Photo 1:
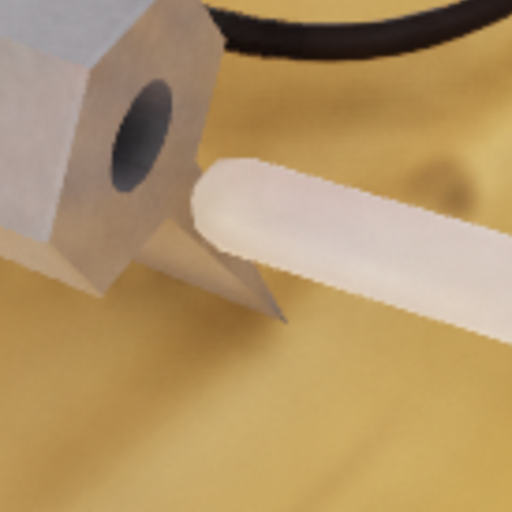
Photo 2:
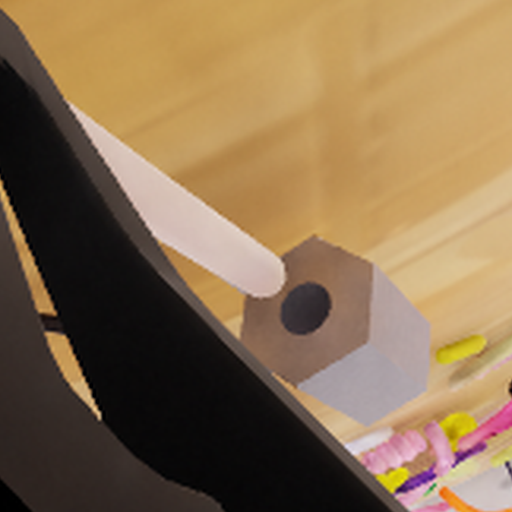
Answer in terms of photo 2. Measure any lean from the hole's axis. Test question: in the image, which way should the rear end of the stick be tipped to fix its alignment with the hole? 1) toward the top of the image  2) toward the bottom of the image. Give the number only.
1
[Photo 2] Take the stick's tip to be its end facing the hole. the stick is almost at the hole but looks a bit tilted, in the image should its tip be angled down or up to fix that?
its tip should be angled down.
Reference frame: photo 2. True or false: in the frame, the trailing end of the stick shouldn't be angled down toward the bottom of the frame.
True
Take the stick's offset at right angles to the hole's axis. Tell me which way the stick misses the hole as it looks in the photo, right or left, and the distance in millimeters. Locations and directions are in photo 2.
Left, 3.6 millimeters
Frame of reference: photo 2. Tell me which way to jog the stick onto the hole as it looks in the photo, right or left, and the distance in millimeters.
Right, 3.6 millimeters
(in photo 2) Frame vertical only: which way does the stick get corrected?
Toward the bottom
